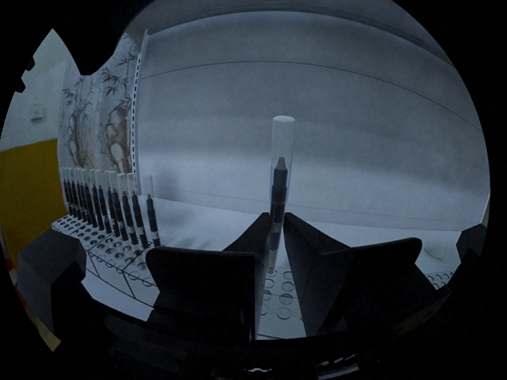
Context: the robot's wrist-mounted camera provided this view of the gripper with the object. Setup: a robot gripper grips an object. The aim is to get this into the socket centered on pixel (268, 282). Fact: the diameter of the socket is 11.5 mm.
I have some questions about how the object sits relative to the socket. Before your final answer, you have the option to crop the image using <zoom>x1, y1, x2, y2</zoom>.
<zoom>230, 210, 330, 310</zoom>
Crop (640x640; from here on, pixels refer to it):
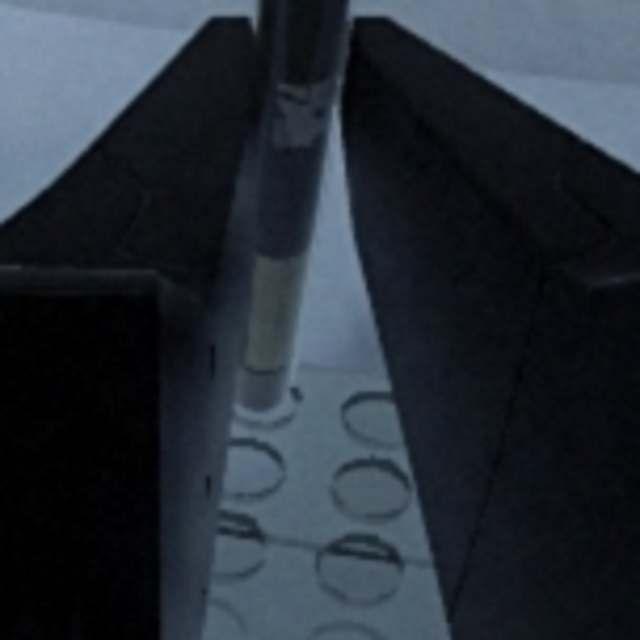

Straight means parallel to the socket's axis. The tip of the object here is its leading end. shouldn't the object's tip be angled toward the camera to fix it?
yes

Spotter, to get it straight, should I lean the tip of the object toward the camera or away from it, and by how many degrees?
Toward the camera, 20°

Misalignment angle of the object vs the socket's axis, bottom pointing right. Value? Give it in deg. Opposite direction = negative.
0

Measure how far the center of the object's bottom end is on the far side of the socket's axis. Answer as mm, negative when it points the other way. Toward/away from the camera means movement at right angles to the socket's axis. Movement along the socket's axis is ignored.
5.9
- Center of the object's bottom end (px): (259, 386)
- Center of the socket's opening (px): (244, 465)
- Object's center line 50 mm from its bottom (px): (284, 183)
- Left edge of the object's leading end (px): (225, 382)
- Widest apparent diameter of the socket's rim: 80 px
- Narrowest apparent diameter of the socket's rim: 56 px
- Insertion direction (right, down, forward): [-0.05, 0.95, 0.30]
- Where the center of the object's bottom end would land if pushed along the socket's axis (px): (251, 438)
